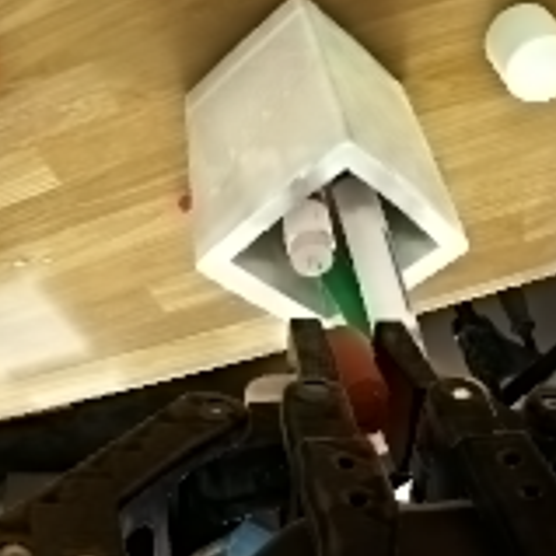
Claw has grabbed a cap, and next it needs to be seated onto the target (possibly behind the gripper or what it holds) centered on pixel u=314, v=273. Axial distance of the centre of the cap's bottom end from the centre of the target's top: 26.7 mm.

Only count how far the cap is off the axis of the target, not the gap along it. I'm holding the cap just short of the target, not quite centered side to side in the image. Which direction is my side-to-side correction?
Leftward.
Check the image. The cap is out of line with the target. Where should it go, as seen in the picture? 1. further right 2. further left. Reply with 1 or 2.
2
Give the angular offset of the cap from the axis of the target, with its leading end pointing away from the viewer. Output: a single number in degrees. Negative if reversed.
33
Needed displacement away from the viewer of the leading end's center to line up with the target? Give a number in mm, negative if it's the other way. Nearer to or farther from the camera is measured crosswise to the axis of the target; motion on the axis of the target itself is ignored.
-2
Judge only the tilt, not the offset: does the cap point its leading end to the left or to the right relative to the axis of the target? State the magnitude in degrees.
Left, 5 degrees
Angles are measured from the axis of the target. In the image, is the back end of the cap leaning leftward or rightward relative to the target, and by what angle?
Rightward, 5°
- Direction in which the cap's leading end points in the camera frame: [0.04, -0.28, 0.96]
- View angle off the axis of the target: 49 degrees
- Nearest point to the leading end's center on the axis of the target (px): [329, 350]
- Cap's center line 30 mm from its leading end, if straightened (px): [358, 455]
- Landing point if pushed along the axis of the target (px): [324, 276]
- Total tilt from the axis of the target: 33 degrees
